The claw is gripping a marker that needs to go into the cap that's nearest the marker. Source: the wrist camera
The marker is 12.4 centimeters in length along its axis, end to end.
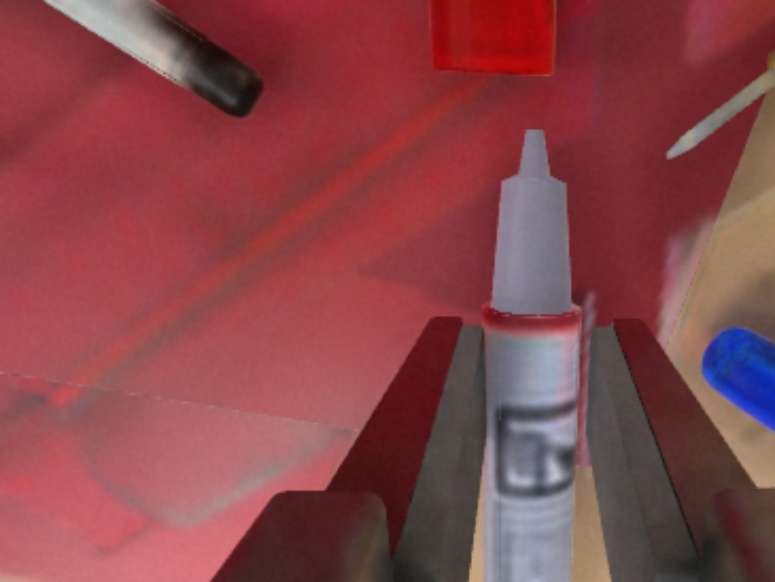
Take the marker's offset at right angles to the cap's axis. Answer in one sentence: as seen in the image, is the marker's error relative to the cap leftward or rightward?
Its error is rightward.

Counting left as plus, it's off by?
-6 mm

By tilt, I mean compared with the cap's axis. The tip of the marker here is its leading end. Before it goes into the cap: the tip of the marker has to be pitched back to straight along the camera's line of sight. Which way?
Toward the lens
